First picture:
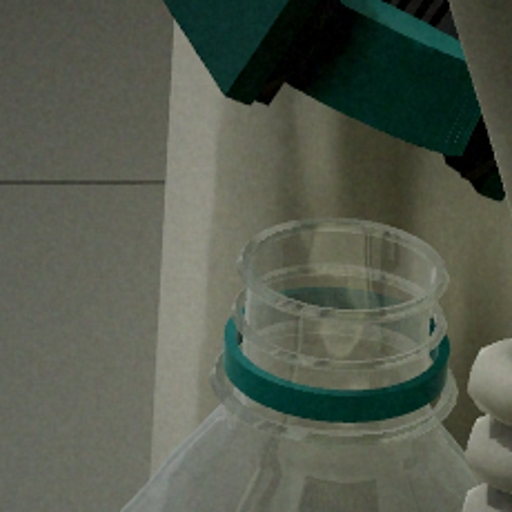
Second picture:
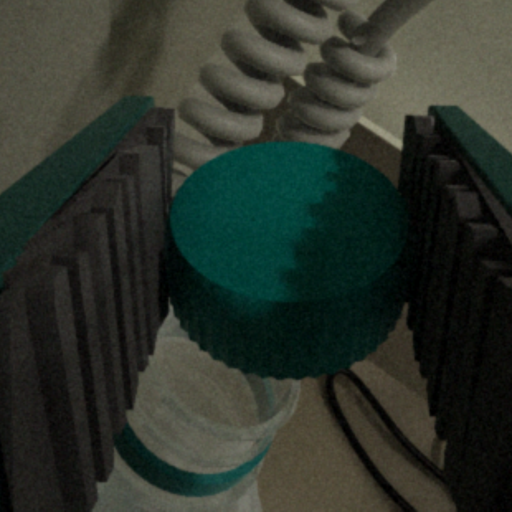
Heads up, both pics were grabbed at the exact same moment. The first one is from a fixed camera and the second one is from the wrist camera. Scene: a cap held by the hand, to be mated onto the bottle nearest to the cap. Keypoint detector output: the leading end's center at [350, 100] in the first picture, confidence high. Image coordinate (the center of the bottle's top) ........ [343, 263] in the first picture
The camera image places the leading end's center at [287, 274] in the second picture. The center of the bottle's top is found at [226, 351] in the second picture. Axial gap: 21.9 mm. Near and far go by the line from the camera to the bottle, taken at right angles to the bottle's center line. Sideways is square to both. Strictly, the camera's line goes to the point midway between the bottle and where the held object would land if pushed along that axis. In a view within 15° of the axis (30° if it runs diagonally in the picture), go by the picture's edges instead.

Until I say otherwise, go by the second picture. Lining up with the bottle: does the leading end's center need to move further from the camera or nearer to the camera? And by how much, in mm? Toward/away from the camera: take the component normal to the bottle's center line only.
Further, 3.2 mm
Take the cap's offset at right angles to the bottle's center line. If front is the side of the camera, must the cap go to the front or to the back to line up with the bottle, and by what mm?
To the back, 3.2 mm.
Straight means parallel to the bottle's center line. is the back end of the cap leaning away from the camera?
no
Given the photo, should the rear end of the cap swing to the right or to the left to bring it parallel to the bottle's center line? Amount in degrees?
Right, 22°
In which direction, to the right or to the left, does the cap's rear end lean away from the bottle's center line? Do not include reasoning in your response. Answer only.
Left
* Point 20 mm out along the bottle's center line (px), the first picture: [354, 125]
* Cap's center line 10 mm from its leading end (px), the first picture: [384, 30]
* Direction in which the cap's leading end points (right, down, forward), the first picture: [-0.43, 0.88, 0.17]
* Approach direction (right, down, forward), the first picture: [-0.08, 0.88, 0.47]
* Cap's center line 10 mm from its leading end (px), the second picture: [289, 220]
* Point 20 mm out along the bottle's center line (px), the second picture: [286, 269]
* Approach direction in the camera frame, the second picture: [-0.47, 0.75, 0.47]
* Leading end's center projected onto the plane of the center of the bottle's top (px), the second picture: [220, 366]
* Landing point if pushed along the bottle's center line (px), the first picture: [338, 251]
